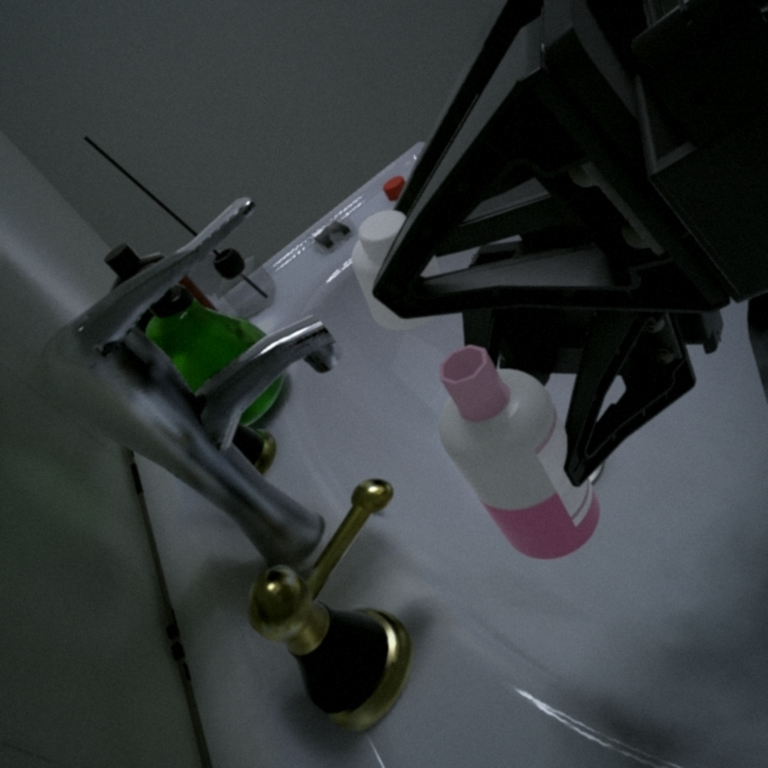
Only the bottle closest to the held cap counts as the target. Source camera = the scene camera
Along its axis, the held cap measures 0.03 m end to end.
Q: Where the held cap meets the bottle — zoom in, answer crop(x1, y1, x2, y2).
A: crop(300, 170, 580, 450)
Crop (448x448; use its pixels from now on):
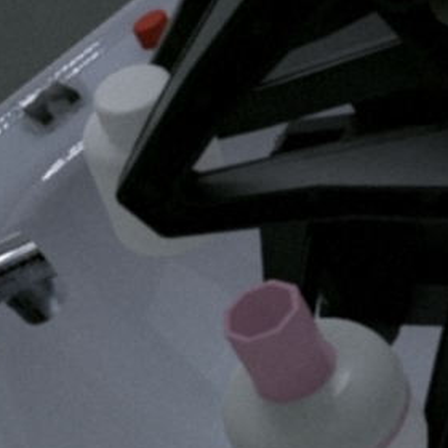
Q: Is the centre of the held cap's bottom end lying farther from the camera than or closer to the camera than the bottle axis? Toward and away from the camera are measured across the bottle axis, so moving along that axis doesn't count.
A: closer
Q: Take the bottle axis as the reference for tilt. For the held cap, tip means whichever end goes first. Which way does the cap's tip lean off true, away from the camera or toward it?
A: Away
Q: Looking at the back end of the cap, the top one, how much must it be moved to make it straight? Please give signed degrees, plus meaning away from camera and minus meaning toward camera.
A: +10°
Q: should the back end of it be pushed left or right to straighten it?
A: left
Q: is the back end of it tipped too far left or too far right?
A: right
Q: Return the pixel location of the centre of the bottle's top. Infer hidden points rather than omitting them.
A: (260, 310)
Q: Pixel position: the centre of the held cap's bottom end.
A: (173, 211)
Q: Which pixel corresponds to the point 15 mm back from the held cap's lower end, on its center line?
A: (153, 152)
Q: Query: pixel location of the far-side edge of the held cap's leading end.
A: (155, 177)
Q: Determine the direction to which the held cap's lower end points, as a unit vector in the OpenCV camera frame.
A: [0.27, 0.62, 0.73]
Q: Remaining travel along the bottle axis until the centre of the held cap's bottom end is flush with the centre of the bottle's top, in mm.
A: 33.1 mm
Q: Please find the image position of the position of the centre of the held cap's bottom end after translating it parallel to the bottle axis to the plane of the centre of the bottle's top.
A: (241, 325)
